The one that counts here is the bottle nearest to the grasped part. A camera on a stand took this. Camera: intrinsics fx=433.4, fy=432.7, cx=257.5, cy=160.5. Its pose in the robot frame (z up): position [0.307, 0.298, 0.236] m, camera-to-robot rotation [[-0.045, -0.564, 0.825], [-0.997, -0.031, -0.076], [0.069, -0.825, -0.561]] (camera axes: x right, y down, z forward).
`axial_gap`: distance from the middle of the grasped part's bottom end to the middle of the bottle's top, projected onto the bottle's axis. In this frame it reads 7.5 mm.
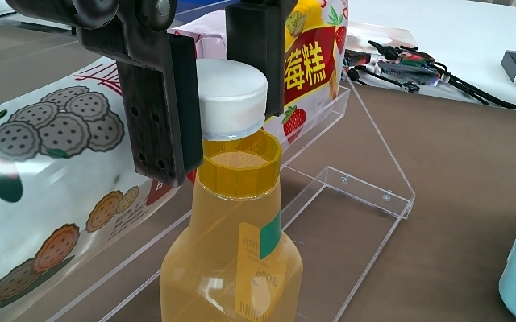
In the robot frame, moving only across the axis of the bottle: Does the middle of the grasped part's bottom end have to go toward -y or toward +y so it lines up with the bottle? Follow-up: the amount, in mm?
-y, 9.7 mm

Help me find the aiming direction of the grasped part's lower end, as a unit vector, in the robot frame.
[0.00, 0.02, -1.00]

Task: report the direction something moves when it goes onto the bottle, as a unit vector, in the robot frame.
[0.00, 0.00, -1.00]

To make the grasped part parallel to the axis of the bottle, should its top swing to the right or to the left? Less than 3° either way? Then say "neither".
neither

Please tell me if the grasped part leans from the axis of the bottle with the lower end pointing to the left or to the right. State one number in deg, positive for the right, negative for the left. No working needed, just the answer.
-1

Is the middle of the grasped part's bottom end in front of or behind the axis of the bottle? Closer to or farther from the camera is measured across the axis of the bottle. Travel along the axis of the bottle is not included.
behind

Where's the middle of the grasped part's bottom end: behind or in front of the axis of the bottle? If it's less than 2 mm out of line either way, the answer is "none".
behind

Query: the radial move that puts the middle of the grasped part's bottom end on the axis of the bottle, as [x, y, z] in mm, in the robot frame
[-9.9, -9.7, 0.0]
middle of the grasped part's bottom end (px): [215, 115]
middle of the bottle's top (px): [239, 146]
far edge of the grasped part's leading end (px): [217, 94]
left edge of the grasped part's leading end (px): [165, 113]
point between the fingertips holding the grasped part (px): [218, 142]
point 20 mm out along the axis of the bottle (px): [242, 99]
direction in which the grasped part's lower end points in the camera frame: [-0.09, 0.83, 0.56]
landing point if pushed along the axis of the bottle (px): [215, 132]
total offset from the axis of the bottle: 13.9 mm
